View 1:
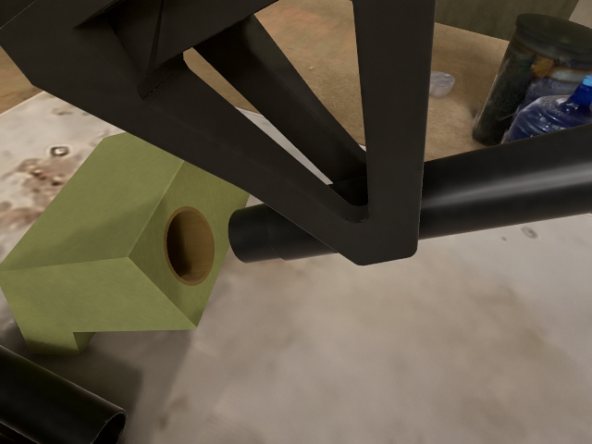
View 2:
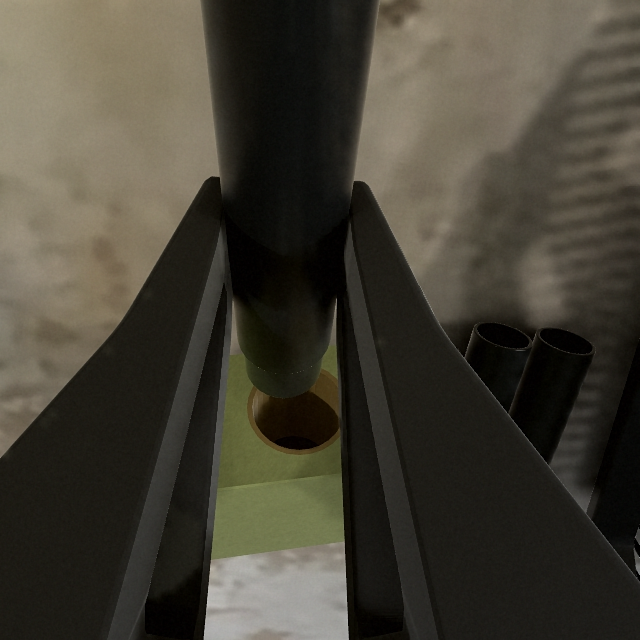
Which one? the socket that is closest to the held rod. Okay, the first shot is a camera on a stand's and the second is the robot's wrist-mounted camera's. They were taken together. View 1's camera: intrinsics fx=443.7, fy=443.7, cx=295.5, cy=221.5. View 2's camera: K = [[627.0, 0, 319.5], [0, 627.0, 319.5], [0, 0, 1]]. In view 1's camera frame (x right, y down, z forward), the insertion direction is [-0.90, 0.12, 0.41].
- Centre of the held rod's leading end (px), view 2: (283, 363)
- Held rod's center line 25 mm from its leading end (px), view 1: (325, 220)
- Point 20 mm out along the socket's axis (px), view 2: (302, 358)
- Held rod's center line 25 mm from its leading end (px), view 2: (284, 295)
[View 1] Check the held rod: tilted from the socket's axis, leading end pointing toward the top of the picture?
No
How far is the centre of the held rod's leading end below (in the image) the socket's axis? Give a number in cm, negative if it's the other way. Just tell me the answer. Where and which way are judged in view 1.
-0.1
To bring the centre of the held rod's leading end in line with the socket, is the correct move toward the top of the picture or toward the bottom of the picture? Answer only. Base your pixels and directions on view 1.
Down
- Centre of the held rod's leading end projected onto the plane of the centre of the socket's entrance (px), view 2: (282, 400)
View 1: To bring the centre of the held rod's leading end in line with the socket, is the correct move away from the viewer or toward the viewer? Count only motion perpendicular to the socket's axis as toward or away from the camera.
Toward
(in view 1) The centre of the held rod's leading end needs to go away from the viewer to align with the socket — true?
No
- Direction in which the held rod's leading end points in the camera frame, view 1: [-0.88, 0.18, 0.44]
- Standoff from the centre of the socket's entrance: 1.5 cm
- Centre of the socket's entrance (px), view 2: (298, 406)
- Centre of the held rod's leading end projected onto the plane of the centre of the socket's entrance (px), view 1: (198, 241)
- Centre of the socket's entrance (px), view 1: (191, 245)
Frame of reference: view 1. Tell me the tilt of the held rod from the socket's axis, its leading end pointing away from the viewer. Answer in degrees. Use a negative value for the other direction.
+2
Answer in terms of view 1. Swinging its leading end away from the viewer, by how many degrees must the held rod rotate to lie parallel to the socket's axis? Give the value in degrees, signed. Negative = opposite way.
-2
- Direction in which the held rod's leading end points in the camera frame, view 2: [-0.06, 0.52, 0.85]
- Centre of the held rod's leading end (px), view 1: (244, 236)
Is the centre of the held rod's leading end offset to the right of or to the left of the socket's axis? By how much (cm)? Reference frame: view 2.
0.4 cm left
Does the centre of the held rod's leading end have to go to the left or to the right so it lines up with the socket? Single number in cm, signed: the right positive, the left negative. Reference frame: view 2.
+0.4
